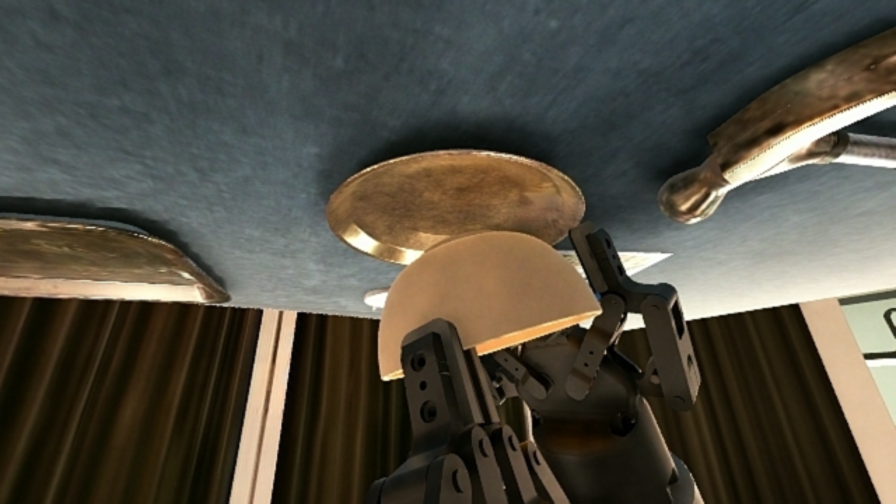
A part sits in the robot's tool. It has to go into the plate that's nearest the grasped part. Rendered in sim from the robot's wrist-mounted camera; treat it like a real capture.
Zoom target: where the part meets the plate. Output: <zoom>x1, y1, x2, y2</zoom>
<zoom>250, 34, 720, 504</zoom>
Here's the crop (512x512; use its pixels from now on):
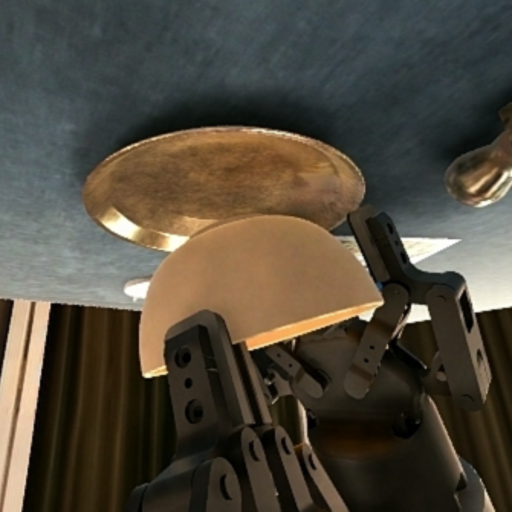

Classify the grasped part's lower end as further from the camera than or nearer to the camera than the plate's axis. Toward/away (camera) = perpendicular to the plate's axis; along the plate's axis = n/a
Further
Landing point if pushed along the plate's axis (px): x=228, y=219
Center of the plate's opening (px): x=224, y=212
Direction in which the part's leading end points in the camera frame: [-0.28, -0.90, 0.33]
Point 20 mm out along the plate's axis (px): x=225, y=248
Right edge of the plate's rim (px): x=352, y=207
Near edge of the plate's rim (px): x=220, y=131
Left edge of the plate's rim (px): x=98, y=217
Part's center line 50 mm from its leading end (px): x=259, y=327
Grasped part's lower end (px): x=229, y=235
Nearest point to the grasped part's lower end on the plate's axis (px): x=224, y=229
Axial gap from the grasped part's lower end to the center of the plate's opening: 9 mm

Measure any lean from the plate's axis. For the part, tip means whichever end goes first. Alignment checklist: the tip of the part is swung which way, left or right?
left

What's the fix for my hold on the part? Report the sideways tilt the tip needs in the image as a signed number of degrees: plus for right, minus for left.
15°
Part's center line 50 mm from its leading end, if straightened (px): x=233, y=331
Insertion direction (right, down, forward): [-0.02, -0.93, 0.37]
